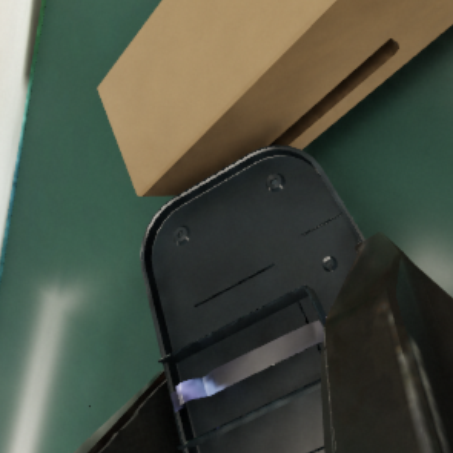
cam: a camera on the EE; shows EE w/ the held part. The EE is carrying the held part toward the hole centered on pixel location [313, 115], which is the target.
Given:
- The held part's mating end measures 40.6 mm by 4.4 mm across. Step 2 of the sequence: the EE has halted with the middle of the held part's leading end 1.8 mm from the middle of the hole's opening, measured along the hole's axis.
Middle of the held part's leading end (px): (214, 179)
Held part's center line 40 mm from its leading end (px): (297, 387)
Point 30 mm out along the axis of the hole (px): (401, 245)
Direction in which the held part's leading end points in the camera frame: [-0.31, -0.71, 0.63]
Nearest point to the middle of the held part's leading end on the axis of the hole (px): (318, 122)
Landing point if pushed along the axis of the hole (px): (211, 171)
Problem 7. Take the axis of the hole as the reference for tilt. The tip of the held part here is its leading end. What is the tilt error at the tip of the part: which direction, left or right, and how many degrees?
Right, 2°
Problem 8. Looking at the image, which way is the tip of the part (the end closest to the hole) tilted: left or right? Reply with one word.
right
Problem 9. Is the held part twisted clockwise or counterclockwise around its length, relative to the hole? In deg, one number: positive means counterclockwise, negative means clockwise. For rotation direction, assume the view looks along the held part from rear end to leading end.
-24
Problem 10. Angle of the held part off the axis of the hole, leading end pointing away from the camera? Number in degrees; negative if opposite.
10
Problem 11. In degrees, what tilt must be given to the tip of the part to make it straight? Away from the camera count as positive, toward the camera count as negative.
-10°
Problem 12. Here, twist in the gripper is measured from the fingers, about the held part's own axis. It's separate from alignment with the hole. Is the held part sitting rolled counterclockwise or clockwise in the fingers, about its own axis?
Clockwise
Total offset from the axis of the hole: 24.7 mm
